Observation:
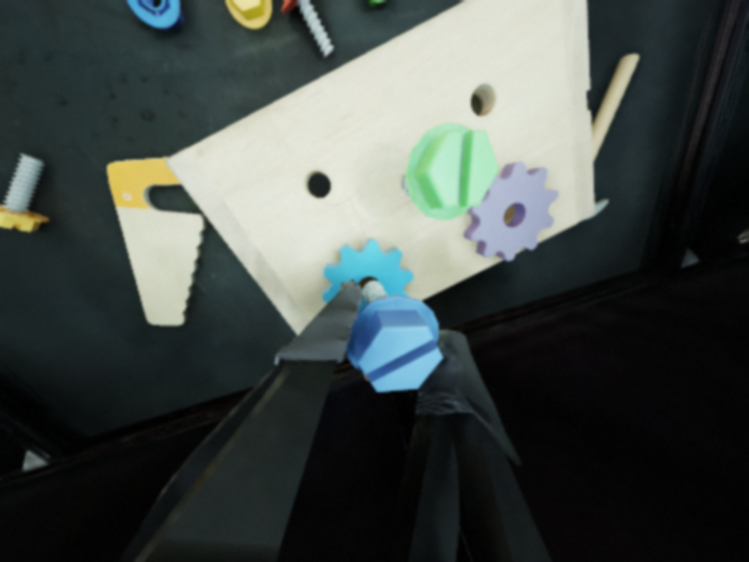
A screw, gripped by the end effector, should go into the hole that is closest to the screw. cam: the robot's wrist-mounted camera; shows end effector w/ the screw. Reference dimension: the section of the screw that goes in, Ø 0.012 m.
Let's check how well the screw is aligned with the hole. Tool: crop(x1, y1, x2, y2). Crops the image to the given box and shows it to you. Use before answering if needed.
crop(310, 200, 460, 350)
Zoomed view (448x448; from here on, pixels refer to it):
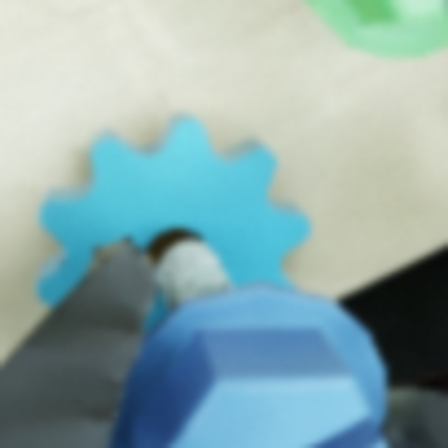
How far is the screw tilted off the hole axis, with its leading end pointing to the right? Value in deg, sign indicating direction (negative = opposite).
-1
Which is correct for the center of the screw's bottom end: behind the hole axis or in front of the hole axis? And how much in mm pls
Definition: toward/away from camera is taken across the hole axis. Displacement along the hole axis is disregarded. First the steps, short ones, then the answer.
Leading end at [189, 267], hole at [177, 261]
Gap along the axis ≈ 4.6 mm
Pushed straight in, it lands at [185, 257]
Its miss has a component of 0.5 px toward the viewer
Scale that way ≈ 4.78 px/mm
Offset = 0.5 / 4.78 = 0.1 mm
Answer: 0.1 mm in front
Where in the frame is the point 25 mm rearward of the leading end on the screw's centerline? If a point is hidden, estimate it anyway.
[214, 329]
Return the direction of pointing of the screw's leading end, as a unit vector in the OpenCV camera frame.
[-0.16, -0.34, 0.93]
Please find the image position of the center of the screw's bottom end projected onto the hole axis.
[180, 271]
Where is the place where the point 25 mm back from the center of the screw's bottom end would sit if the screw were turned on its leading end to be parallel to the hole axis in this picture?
[213, 332]
